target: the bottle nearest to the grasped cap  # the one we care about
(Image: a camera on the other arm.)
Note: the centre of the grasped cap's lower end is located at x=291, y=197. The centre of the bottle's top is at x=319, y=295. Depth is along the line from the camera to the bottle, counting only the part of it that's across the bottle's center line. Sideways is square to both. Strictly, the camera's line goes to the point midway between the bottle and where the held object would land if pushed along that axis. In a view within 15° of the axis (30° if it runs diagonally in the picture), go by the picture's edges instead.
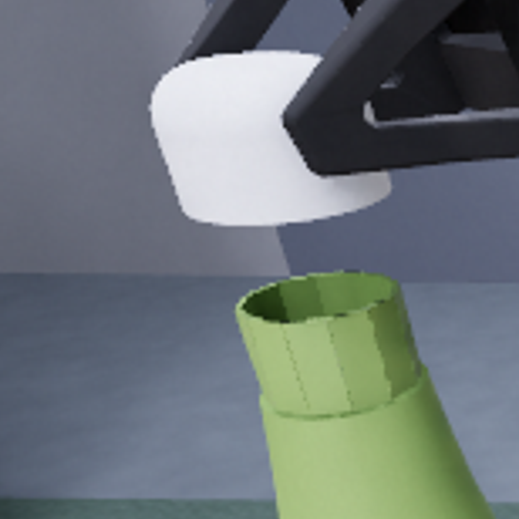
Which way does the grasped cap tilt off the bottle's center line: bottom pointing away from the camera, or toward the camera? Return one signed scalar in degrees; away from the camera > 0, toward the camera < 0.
0
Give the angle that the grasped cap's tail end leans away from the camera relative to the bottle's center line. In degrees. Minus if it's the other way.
0
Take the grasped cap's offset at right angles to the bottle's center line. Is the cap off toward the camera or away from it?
toward
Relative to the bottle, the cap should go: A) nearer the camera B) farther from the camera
B
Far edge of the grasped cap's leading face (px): x=284, y=176
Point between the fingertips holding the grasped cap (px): x=235, y=135
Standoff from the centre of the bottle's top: 0.027 m
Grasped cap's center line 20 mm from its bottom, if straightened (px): x=264, y=109
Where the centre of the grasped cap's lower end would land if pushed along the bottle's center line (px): x=324, y=306
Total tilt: 0°
